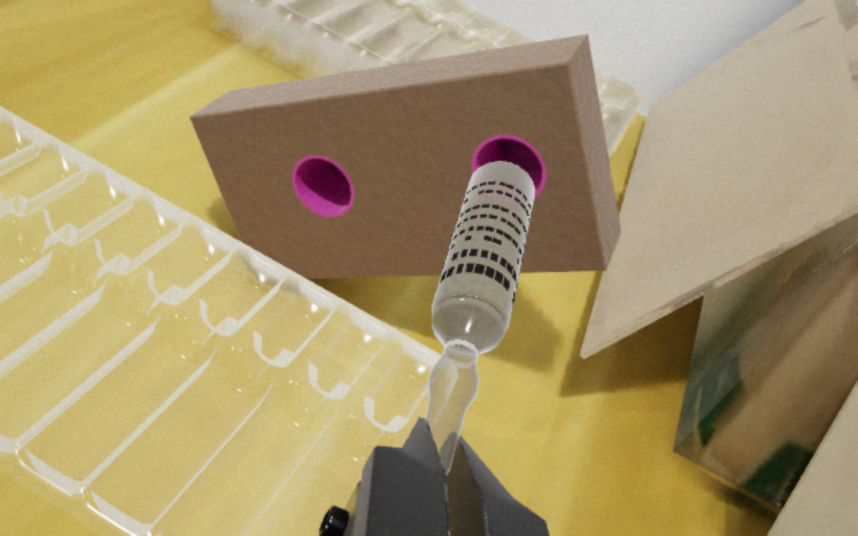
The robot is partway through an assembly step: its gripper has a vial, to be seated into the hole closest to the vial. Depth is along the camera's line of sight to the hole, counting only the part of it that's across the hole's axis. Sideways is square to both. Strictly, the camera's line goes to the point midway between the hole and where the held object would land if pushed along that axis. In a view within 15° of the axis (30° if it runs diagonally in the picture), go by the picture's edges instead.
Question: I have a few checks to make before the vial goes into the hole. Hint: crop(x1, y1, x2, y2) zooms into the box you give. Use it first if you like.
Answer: crop(300, 80, 580, 360)
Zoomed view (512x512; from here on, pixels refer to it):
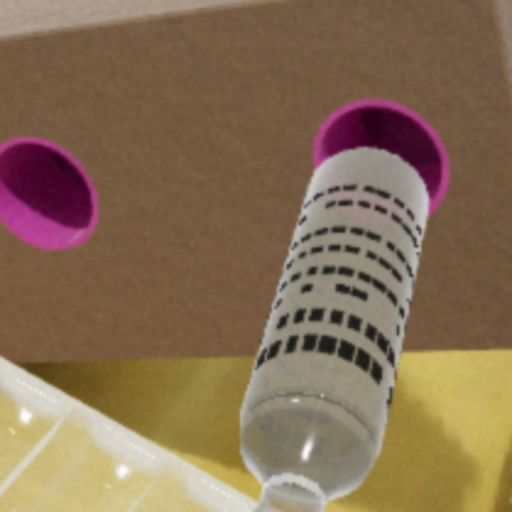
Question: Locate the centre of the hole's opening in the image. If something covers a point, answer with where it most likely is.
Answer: (380, 165)
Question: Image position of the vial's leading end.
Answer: (369, 193)
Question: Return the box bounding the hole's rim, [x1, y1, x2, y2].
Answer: [319, 106, 442, 221]
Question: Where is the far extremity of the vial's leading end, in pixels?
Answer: (342, 233)
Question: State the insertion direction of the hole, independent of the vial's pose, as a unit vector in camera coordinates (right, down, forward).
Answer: [0.37, -0.52, 0.77]
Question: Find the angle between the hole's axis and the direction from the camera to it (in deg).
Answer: 31
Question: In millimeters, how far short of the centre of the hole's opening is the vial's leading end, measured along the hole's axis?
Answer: 4.7 mm
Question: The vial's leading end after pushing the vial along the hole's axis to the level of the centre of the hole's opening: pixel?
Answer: (379, 179)
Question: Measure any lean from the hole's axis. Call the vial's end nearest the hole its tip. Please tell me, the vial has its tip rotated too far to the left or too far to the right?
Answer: Too far to the left.
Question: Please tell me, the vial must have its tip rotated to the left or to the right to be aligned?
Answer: To the right.
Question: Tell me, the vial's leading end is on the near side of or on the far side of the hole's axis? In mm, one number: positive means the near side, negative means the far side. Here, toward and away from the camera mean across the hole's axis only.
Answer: -2.1
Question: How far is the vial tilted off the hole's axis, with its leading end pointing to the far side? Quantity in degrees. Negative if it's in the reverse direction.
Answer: -3
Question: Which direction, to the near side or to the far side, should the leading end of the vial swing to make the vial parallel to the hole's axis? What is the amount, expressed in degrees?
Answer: 3 degrees to the far side
